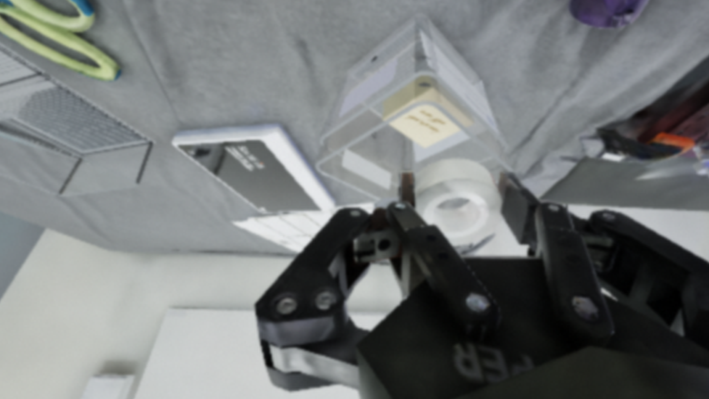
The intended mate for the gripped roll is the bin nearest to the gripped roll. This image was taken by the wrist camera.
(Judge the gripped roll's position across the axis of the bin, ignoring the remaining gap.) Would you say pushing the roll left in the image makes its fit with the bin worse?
No
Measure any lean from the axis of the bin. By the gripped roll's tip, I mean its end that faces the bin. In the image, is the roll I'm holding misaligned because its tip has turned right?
No
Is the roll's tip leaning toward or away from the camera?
It's leaning away from the camera.
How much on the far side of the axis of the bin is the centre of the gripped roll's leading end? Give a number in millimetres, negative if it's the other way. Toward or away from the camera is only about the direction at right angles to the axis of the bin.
-3.4
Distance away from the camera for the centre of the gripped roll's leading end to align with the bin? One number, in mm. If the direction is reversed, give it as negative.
3.4
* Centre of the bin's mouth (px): x=414, y=171
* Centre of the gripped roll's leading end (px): x=450, y=193
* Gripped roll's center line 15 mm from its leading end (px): x=454, y=210
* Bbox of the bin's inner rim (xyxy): [314, 100, 513, 211]
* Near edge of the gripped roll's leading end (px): x=449, y=158
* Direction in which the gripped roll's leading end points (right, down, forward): [0.01, -0.60, 0.80]
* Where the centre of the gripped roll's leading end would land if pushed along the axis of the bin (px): x=448, y=167
